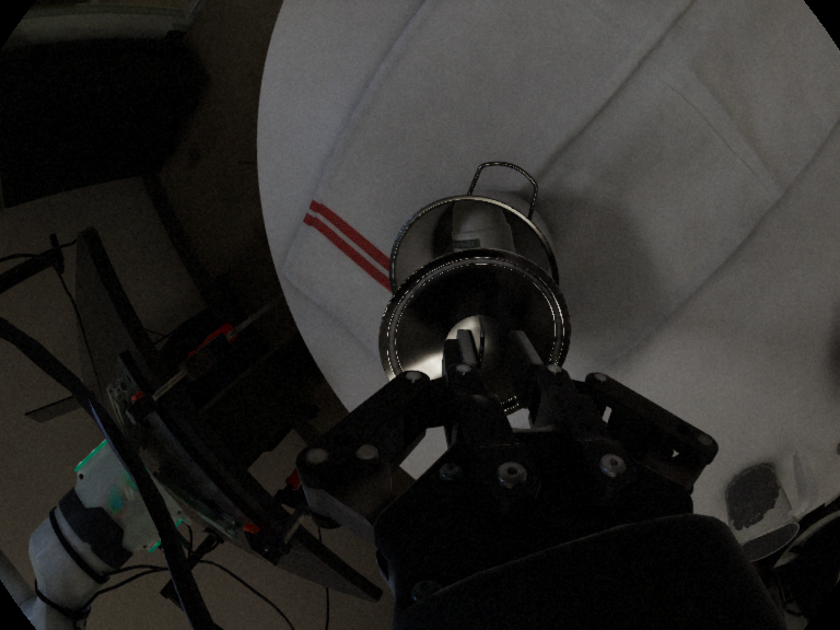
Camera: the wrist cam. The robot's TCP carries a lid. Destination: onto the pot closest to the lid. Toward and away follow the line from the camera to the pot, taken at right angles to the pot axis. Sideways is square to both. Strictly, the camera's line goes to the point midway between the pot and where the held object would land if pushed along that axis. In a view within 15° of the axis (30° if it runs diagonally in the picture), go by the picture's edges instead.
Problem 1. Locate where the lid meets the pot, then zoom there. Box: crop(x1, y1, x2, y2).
crop(330, 170, 670, 510)
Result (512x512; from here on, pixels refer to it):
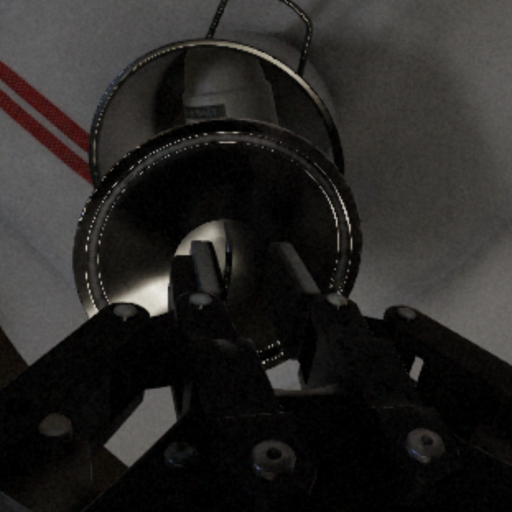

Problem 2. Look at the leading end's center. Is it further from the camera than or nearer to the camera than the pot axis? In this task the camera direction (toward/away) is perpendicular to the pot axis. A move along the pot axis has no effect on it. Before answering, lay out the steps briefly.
Leading end at (221, 262), pot at (209, 173)
Gap along the axis ≈ 20.4 mm
Pushed straight on, it lands at (233, 234)
Its miss has a component of 43.0 px further from the camera
Scale that way ≈ 2.42 px/mm
Offset = 43.0 / 2.42 = 17.8 mm
So: Further

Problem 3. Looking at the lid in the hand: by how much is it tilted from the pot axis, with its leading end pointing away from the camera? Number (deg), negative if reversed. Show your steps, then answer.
Leading end at (221, 262)
10 mm back along its center line: (225, 276)
If it were straight, that would be at (214, 277)
The difference has a component of 5.2 px nearer to the camera
At about 2.54 px/mm, that's 5.2 / 2.54 = 2.0 mm
Its rear end leans asin(2.0 / 10) = 12° that way, so its leading end points further from the camera
So: 12

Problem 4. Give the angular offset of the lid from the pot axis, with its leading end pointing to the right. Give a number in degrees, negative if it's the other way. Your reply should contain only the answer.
-17

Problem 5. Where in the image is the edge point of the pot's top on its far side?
(161, 270)

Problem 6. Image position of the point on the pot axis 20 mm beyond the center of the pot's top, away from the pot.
(194, 195)

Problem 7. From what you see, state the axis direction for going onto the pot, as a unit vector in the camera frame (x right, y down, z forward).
[0.36, -0.44, 0.82]

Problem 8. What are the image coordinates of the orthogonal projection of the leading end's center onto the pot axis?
(194, 196)
